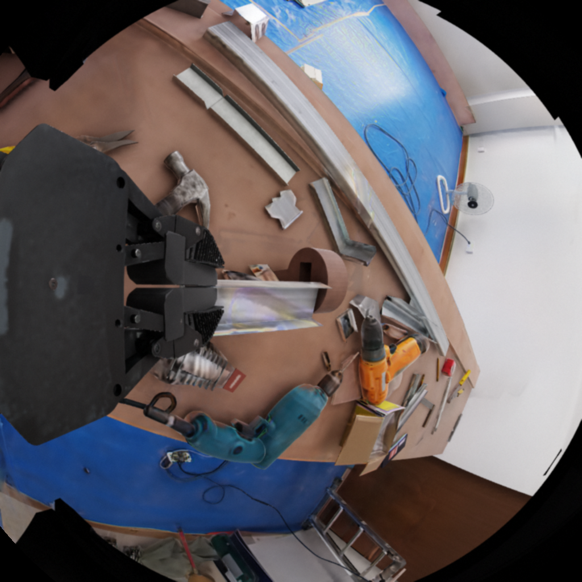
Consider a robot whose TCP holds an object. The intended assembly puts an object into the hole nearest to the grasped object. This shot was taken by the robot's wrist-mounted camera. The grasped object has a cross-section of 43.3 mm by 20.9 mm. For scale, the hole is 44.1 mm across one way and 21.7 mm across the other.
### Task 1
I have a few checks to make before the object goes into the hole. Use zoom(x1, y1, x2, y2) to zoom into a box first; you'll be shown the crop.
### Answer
zoom(190, 230, 370, 410)
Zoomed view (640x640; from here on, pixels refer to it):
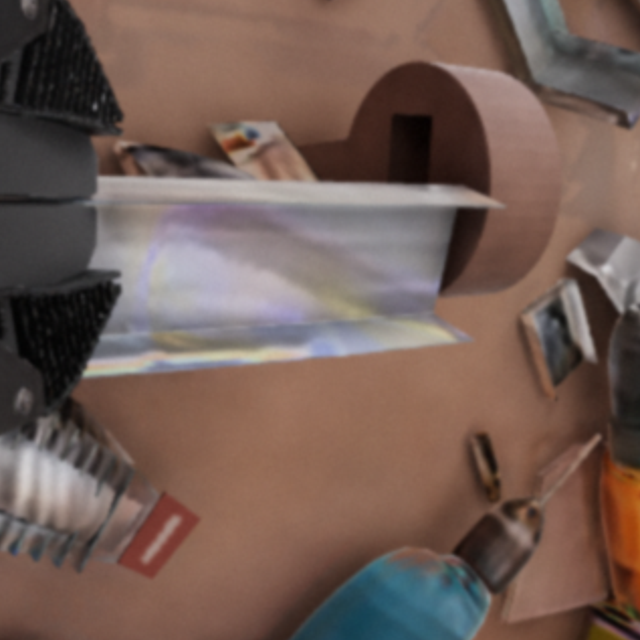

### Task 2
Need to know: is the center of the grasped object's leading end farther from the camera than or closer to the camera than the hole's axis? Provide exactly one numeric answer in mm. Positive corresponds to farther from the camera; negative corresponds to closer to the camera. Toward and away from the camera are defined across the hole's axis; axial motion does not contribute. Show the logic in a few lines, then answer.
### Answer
Leading end at (467, 262), hole at (407, 180)
Gap along the axis ≈ 1.8 mm
Pushed straight in, it lands at (471, 262)
Its miss has a component of 63.6 px closer to the camera
Scale that way ≈ 2.02 px/mm
Offset = 63.6 / 2.02 = 31.5 mm
Answer: -31.5

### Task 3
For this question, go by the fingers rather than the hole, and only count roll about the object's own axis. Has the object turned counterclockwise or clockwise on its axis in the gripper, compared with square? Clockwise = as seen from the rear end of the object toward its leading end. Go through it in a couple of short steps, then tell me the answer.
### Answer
Across its leading end, its midline runs from (452, 327) to (482, 194)
Square in the fingers, that would run from (466, 333) to (468, 191)
So it's rolled about 18° clockwise
Answer: clockwise

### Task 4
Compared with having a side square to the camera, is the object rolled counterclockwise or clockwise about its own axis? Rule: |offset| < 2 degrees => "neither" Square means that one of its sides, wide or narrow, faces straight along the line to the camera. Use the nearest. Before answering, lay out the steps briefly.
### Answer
Across its leading end, its midline runs from (452, 327) to (482, 194)
Square to the camera, that would run from (469, 333) to (464, 191)
So it's rolled about 22° clockwise
Answer: clockwise

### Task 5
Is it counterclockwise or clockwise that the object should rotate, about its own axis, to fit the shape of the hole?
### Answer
counterclockwise

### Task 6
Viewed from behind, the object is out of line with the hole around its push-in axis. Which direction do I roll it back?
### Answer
Counterclockwise

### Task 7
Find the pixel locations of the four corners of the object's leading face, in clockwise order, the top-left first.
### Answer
(460, 184), (506, 205), (473, 341), (431, 314)

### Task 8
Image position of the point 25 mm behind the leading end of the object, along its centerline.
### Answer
(403, 265)

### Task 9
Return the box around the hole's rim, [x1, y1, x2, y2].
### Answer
[384, 113, 432, 250]

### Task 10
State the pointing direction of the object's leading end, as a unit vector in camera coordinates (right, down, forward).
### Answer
[0.81, 0.00, 0.58]

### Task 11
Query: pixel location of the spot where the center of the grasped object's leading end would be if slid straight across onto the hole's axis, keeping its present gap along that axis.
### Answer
(403, 180)

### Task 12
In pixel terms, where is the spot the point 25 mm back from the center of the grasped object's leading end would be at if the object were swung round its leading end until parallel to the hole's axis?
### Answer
(403, 265)
